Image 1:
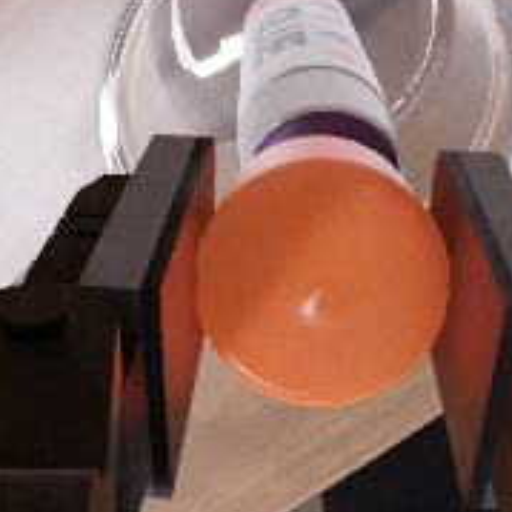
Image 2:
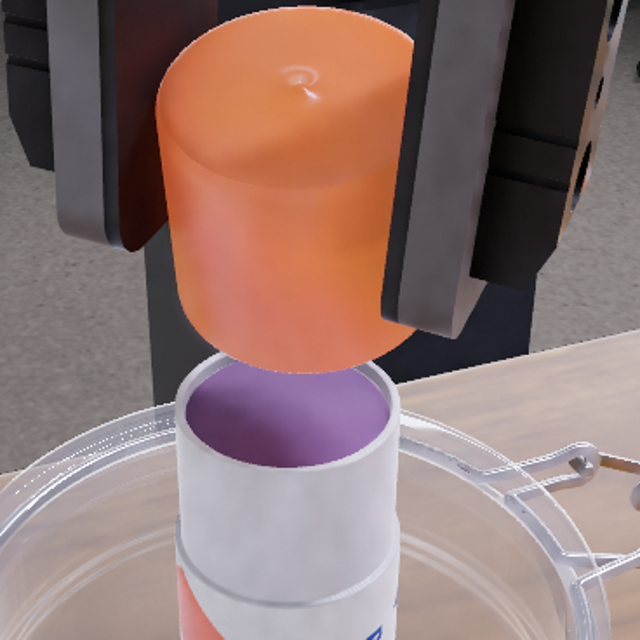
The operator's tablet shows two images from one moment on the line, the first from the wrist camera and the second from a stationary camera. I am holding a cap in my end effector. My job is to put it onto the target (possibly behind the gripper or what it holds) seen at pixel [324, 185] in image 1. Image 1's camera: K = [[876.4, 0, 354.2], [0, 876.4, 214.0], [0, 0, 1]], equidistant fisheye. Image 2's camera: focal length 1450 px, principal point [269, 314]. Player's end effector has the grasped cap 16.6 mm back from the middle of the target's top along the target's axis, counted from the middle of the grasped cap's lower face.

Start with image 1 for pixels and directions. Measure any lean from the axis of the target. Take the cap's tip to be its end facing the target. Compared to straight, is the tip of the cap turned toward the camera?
No
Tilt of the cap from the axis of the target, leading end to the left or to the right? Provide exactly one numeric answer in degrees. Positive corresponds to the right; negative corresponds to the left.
0.3
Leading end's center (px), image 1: [318, 240]
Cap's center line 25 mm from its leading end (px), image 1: [323, 289]
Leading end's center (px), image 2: [307, 273]
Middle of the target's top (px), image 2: [287, 401]
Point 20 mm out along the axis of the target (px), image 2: [287, 244]
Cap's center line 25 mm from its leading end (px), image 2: [299, 86]
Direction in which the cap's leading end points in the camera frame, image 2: [0.05, 0.66, 0.75]
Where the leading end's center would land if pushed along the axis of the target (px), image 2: [306, 402]
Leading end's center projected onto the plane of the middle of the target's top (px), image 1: [310, 188]
